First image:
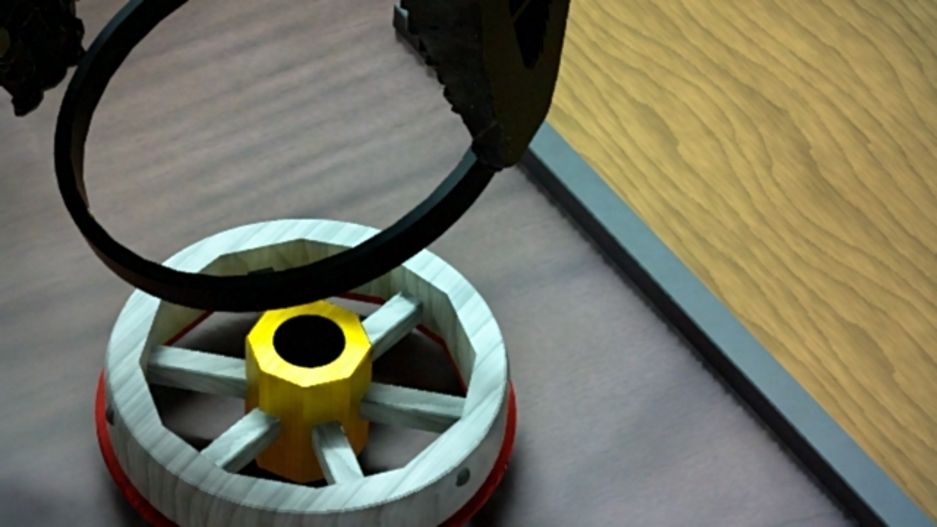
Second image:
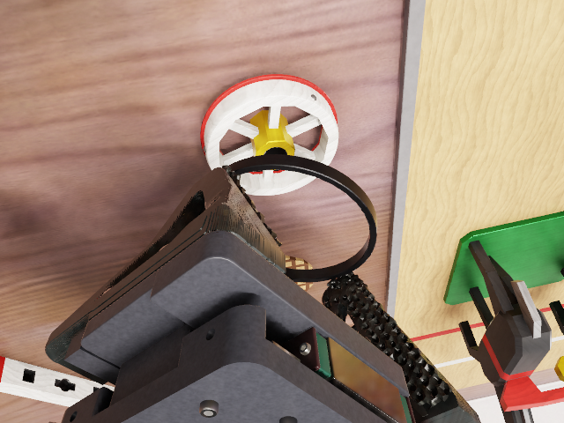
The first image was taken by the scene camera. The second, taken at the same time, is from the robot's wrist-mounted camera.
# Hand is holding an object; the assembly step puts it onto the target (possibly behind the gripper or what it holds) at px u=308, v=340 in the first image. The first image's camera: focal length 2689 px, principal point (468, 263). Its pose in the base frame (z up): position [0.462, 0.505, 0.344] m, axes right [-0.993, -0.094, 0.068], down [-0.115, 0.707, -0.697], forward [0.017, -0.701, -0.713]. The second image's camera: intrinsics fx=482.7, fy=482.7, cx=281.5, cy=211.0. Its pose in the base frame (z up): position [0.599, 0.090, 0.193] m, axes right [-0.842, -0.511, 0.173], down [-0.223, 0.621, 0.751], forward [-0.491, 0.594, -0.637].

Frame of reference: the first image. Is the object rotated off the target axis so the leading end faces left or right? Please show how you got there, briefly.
Leading end at (293, 117)
10 mm back along its center line: (272, 74)
If it were straight, that would be at (294, 67)
The difference has a component of 21.9 px left
At about 6.8 px/mm, that's 21.9 / 6.8 = 3.2 mm
Its tail end leans asin(3.2 / 10) = 19° that way, so its leading end points right
Final answer: Right
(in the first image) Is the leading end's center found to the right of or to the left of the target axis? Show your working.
Leading end at (293, 117), target at (308, 340)
Gap along the axis ≈ 44.8 mm
Pushed straight on, it lands at (286, 320)
Its miss has a component of 22.0 px left
Scale that way ≈ 6.2 px/mm
Offset = 22.0 / 6.2 = 3.5 mm
Final answer: Left
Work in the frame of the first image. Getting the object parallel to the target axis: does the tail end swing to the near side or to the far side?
Far side
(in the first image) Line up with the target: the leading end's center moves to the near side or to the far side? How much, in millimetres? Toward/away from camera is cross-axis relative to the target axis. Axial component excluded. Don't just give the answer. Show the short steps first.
The first image: leading end at (293, 117), target at (308, 340)
The second image: leading end at (289, 220), target at (274, 156)
Let g be the gap along the axis, d the offset away from the first image's camera, and s the offset to the right in the first image
s ≈ -3.6 mm
In the first image it looks 33.4 mm out along the axis: 0.68 g + 0.74 d = 33.4
In the second image it looks 27.1 mm out along the axis: 0.69 g - 0.6 d + 0.4 s = 27.1
Solving: g = 44.8 mm, d = 4.0 mm
Final answer: 4.0 mm to the near side
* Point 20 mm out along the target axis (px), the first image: (311, 253)
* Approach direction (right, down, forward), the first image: [-0.07, 0.70, 0.71]
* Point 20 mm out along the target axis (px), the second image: (282, 186)
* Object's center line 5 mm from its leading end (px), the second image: (287, 229)
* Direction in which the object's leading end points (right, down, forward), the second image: [0.17, -0.73, 0.66]
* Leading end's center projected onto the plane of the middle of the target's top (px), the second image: (271, 148)
